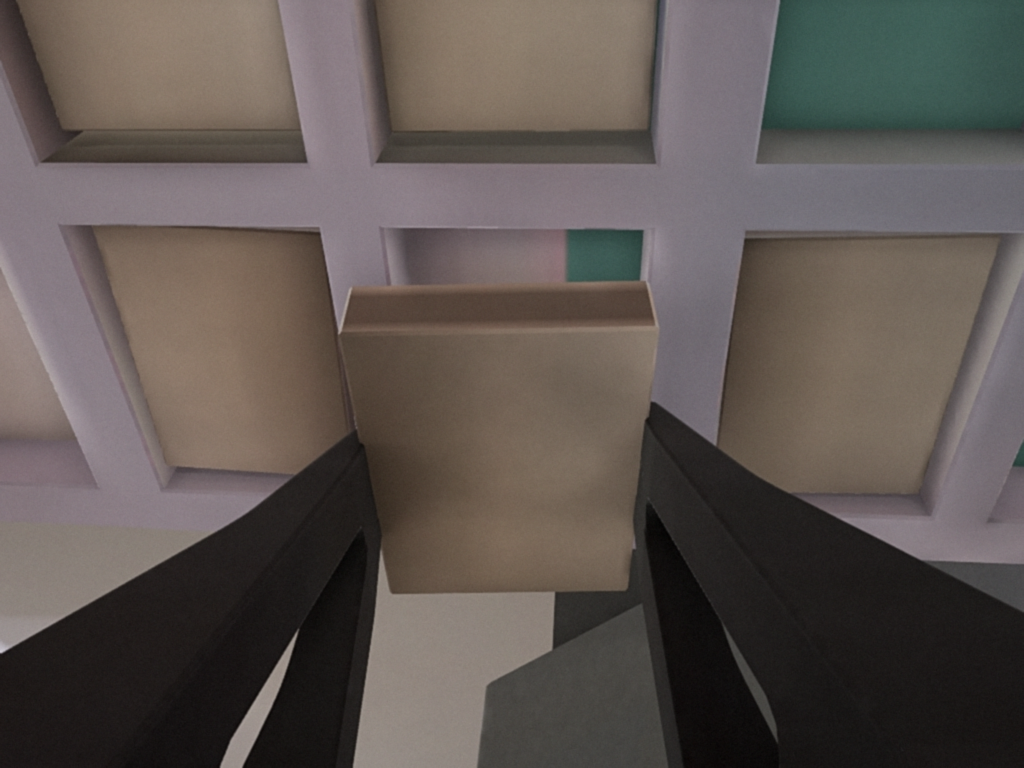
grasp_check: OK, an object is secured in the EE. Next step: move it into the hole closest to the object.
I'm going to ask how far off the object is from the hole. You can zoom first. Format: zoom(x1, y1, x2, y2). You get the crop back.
zoom(240, 0, 860, 620)
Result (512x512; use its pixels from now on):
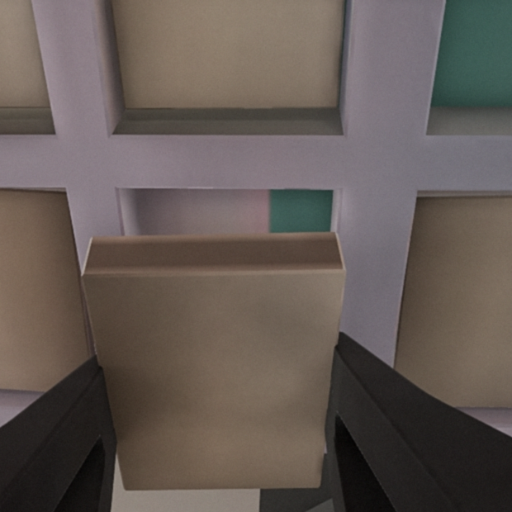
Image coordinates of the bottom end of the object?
(218,355)
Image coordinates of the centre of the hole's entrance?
(231,315)
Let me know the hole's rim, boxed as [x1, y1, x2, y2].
[116, 187, 341, 418]
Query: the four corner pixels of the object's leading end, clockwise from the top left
(89,235), (337,230), (314,446), (129,449)
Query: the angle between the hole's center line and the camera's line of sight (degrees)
36.8
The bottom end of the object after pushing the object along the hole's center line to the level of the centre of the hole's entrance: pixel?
(226,294)
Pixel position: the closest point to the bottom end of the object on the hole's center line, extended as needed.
(224,378)
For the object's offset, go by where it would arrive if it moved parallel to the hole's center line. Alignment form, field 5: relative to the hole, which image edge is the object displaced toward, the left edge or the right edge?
Left edge
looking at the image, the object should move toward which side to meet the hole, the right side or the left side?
the right side
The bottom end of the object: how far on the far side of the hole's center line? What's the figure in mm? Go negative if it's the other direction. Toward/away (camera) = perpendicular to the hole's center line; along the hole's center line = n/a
-5.2
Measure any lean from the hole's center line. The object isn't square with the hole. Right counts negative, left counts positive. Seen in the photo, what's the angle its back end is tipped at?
-5.0°
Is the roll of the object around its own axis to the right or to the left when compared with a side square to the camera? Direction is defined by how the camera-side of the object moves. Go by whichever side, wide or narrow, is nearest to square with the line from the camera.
left
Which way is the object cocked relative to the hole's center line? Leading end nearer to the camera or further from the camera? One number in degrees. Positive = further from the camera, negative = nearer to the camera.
-4.4
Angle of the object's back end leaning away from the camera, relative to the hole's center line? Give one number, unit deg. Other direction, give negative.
4.4
